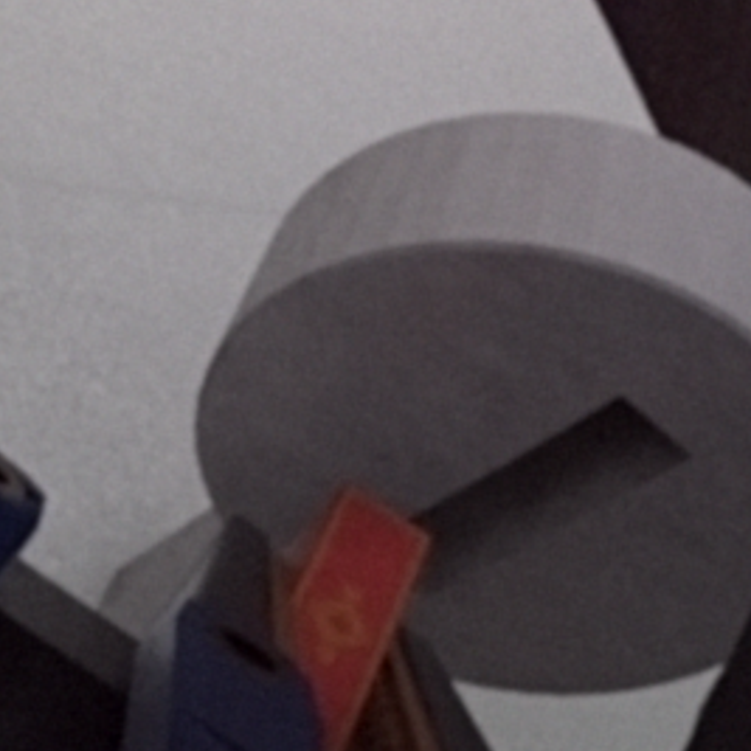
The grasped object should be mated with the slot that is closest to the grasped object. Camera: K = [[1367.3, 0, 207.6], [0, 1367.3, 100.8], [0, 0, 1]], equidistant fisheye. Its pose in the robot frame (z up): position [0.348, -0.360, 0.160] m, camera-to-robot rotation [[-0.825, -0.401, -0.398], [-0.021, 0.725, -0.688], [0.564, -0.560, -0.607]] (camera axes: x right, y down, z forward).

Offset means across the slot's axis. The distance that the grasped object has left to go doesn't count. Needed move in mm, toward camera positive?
6.9 mm

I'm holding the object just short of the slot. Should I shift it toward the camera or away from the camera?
I should shift it toward the camera.

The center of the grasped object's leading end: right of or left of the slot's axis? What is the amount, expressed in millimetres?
left, 19.9 mm

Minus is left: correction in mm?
19.9 mm

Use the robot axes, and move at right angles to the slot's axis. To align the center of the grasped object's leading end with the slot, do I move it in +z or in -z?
+z

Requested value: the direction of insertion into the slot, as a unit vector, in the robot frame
[-0.38, -0.93, 0.00]

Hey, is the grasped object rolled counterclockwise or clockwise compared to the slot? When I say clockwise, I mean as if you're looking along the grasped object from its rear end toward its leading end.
counterclockwise

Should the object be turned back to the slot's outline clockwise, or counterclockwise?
clockwise

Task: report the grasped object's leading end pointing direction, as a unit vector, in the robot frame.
[-0.47, -0.88, -0.04]

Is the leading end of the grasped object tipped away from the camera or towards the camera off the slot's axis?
away

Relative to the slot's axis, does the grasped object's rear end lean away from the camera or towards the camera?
towards

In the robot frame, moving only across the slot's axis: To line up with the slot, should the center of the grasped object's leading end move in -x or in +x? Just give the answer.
-x

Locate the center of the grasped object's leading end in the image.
[291, 610]

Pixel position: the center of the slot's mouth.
[509, 509]

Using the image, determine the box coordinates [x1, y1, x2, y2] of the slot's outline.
[348, 393, 693, 602]

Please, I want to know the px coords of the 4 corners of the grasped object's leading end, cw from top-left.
[346, 481], [433, 536], [245, 712], [173, 667]

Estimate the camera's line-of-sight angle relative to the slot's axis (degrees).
49 degrees

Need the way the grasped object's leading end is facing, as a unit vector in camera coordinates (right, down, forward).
[0.38, -0.43, 0.82]

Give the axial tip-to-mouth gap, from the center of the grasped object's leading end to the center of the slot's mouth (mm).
17.0 mm

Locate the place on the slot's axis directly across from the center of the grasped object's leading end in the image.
[480, 627]

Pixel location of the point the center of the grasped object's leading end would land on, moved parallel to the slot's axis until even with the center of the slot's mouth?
[333, 499]

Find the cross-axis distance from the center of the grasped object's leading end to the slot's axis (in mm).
21.1 mm
